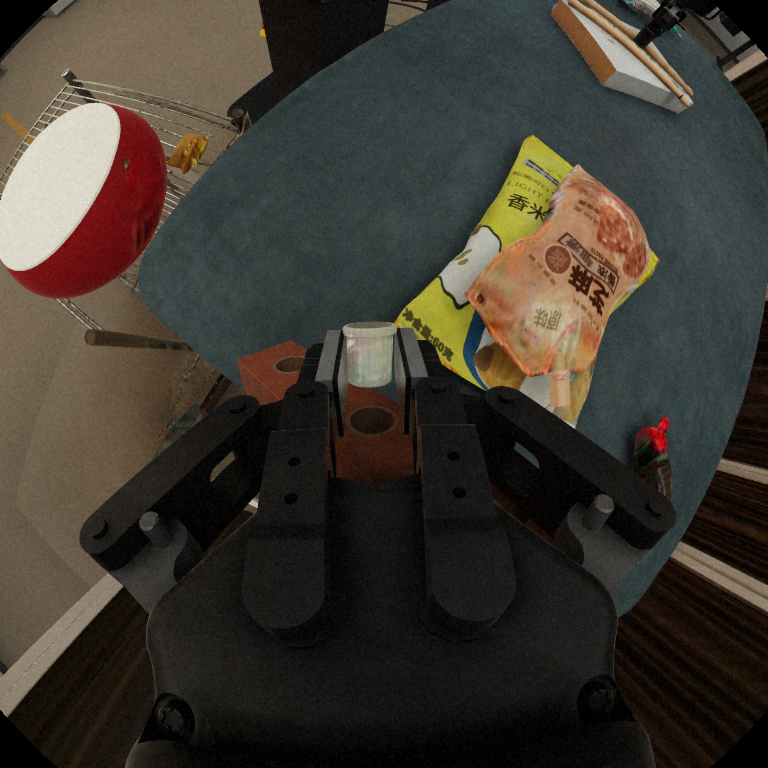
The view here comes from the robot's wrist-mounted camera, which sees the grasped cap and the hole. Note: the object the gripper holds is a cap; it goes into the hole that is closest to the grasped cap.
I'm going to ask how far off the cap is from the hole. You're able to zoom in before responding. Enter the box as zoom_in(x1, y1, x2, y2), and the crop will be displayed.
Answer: zoom_in(270, 290, 470, 490)
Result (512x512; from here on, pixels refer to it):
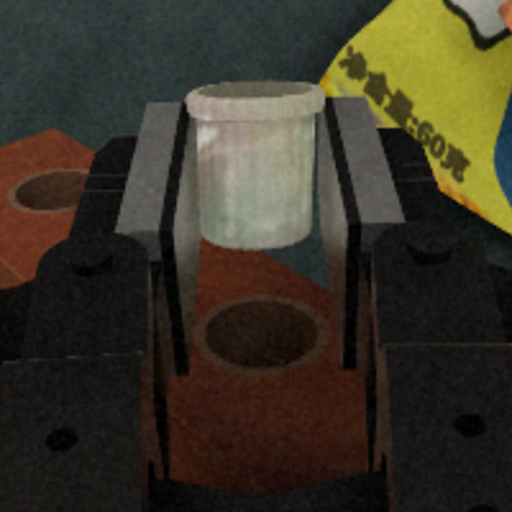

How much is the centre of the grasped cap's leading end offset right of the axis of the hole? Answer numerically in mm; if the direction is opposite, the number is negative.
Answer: -0.1

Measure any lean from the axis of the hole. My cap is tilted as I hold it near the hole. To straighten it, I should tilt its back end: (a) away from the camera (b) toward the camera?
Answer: b
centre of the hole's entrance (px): (261, 332)
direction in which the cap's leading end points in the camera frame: [0.02, 0.95, 0.30]
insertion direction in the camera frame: [0.02, 0.86, 0.51]
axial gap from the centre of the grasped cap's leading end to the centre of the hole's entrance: 17.5 mm
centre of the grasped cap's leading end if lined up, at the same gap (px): (256, 238)
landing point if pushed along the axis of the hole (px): (260, 331)
